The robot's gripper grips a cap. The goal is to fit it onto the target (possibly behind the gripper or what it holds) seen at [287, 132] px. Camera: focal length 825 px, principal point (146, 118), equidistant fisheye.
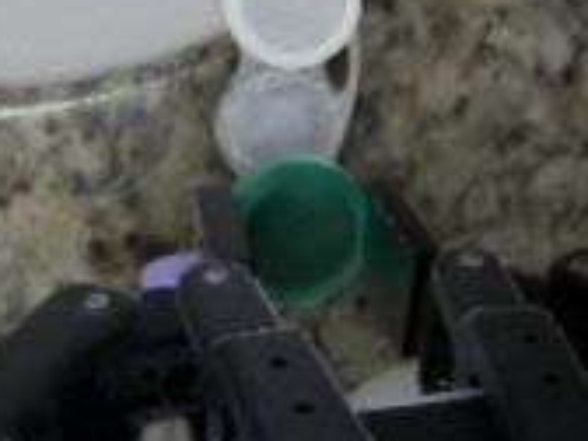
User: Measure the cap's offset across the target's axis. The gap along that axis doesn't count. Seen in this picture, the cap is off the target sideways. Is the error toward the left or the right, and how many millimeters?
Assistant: Toward the left, 2.2 mm
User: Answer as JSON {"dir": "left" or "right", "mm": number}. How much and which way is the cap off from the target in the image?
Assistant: {"dir": "left", "mm": 2.2}
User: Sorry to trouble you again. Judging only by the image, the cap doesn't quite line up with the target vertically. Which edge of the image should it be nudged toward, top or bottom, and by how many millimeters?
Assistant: Top, 14.0 mm
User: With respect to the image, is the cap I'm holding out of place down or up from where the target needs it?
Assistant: down
